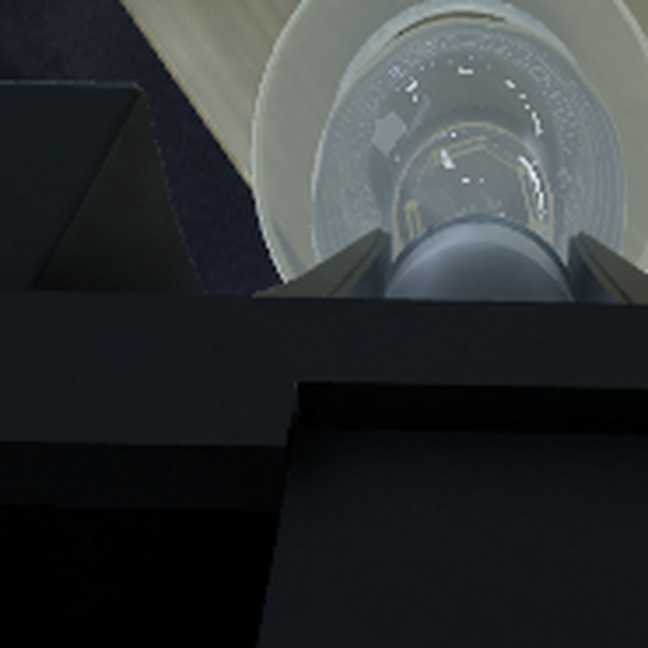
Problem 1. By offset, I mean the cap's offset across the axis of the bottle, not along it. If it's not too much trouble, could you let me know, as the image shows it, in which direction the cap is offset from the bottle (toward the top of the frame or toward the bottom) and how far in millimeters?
Toward the bottom of the frame, 12 mm
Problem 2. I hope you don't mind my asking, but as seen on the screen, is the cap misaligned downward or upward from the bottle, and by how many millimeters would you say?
Downward, 12 mm
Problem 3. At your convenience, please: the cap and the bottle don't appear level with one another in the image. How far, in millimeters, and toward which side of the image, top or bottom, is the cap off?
Toward the bottom, 12 mm
